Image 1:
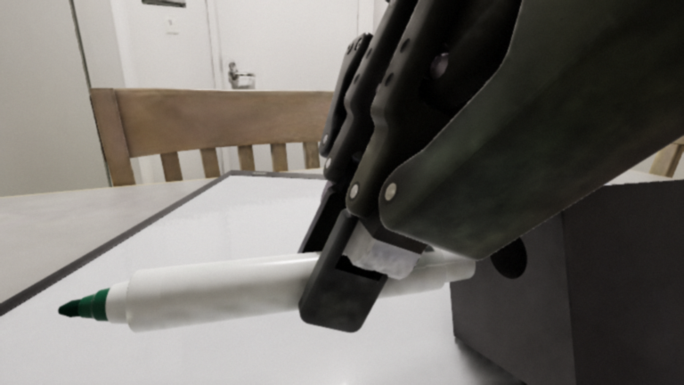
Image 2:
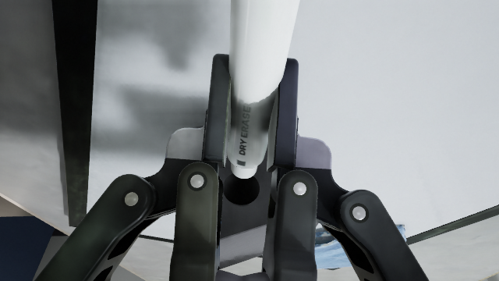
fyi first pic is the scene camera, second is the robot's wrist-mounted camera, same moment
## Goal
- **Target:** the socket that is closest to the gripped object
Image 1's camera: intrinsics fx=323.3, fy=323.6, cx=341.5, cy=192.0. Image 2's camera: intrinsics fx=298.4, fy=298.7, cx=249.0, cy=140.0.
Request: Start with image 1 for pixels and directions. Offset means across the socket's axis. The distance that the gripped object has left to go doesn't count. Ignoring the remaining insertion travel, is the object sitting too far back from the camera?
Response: Yes.
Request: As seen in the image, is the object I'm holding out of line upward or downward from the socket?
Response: downward
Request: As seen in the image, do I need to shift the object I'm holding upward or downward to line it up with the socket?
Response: upward
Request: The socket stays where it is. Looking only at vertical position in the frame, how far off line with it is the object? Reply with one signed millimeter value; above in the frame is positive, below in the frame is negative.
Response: -1 mm
